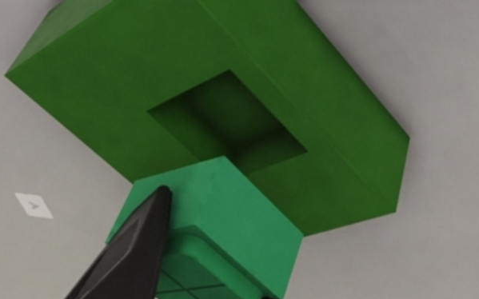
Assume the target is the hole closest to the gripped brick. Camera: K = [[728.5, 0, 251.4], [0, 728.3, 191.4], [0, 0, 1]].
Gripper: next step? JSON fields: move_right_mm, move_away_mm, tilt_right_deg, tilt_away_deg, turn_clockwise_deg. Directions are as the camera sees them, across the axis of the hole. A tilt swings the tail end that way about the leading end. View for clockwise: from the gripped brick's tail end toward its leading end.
{"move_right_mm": -5.6, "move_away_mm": 11.3, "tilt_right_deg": 1, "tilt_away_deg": -4, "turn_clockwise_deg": -3}
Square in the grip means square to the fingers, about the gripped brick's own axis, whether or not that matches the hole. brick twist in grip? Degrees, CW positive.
+9°
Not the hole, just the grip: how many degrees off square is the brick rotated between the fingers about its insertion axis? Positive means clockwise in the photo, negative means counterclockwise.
9°
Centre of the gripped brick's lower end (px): [218, 207]
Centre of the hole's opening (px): [226, 131]
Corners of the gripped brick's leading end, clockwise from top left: [134, 180], [224, 155], [304, 234], [214, 249]
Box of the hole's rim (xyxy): [145, 68, 308, 183]
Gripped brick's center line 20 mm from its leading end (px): [191, 275]
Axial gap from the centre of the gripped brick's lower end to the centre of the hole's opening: 33.6 mm
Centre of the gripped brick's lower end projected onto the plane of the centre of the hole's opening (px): [253, 114]
